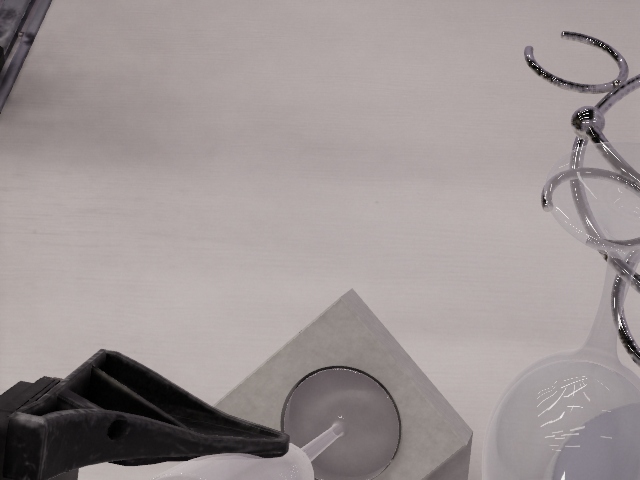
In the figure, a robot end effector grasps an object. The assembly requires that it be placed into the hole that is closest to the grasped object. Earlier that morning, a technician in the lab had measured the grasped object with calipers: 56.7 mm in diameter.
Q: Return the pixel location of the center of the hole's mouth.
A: (340, 426)
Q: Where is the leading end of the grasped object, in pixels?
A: (341, 426)
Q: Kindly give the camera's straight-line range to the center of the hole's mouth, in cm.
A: 70.0 cm
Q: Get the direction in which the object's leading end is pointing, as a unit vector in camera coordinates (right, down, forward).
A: [0.27, -0.08, 0.96]
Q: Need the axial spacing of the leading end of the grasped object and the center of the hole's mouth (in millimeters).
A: 3
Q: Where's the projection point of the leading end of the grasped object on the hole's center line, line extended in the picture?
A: (338, 428)
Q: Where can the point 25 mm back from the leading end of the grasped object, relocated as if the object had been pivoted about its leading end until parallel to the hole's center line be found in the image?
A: (330, 439)
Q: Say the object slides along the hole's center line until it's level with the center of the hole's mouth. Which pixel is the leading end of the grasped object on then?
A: (342, 425)
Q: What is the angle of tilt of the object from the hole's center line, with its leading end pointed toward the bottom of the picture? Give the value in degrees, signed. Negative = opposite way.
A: 1
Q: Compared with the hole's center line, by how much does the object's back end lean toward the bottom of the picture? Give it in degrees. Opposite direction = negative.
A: -1
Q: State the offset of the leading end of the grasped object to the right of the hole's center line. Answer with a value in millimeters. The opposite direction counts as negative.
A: 1
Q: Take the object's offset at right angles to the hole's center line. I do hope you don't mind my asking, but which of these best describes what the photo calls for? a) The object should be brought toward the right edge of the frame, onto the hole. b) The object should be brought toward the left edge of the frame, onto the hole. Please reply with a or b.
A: b
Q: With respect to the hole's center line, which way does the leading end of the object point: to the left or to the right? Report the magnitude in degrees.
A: 4° right
